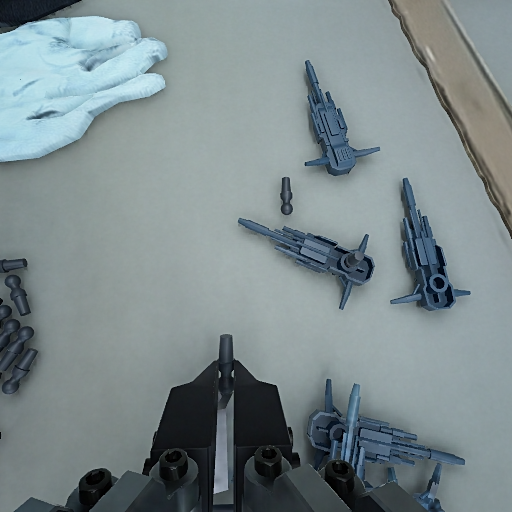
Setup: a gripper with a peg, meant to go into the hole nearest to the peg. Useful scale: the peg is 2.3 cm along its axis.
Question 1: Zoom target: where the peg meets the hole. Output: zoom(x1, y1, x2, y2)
zoom(150, 290, 290, 430)
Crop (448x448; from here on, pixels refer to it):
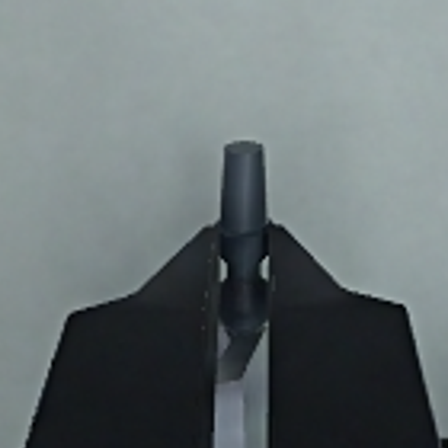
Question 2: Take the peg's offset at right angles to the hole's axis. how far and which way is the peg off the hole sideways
8.2 mm right
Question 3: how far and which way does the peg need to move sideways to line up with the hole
8.2 mm left
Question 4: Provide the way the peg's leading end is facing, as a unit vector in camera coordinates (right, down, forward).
[-0.01, 0.99, 0.11]
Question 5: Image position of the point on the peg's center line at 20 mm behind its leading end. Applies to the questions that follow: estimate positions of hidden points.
[244, 171]
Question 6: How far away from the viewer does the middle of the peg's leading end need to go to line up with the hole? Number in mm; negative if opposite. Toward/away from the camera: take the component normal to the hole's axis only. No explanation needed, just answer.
-1.6
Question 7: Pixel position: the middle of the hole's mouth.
[175, 344]
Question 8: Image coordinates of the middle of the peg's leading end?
[243, 330]
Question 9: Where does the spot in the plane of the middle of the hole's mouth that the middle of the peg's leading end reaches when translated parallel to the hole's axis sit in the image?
[243, 331]
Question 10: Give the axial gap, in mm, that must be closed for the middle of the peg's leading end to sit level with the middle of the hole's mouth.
0.0 mm
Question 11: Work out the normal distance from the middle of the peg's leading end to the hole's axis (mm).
8.4 mm
